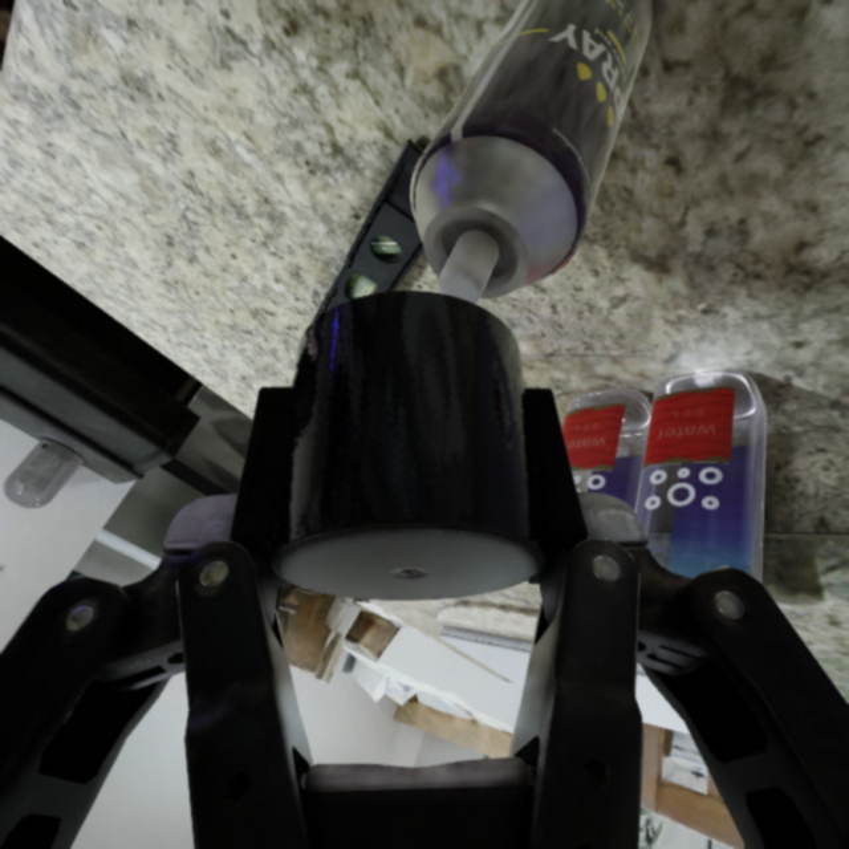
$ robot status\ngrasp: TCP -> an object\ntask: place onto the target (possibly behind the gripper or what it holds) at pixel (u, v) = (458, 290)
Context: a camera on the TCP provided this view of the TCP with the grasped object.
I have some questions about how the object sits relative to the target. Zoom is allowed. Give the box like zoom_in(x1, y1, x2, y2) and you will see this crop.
zoom_in(250, 150, 570, 470)
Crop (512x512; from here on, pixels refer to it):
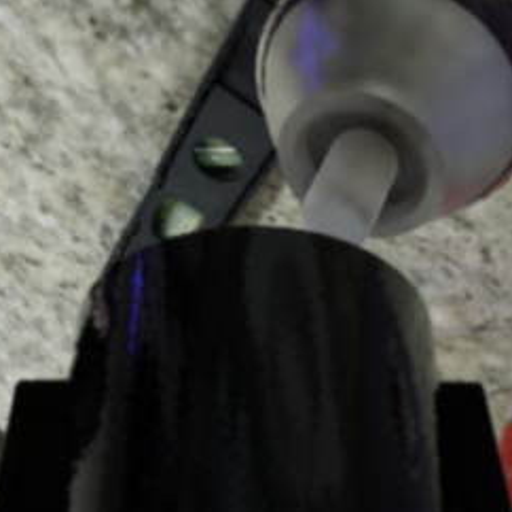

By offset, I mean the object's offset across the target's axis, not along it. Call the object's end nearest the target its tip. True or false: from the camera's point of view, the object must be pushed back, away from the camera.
False

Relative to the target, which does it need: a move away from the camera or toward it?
toward

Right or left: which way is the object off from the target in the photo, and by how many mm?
Left, 2.9 mm

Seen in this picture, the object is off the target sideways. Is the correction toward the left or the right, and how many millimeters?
Toward the right, 2.9 mm

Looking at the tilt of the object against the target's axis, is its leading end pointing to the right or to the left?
left

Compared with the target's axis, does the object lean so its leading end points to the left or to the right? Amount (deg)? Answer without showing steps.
21° left
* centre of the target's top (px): (333, 225)
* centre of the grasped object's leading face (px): (254, 352)
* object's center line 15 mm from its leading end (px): (254, 440)
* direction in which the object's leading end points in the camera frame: [-0.02, -0.86, 0.50]

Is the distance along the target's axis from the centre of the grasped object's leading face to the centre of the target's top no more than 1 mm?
no
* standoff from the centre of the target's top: 28.0 mm
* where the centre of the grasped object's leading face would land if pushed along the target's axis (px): (315, 223)
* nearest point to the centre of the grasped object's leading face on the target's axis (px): (274, 355)
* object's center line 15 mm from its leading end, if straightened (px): (215, 433)
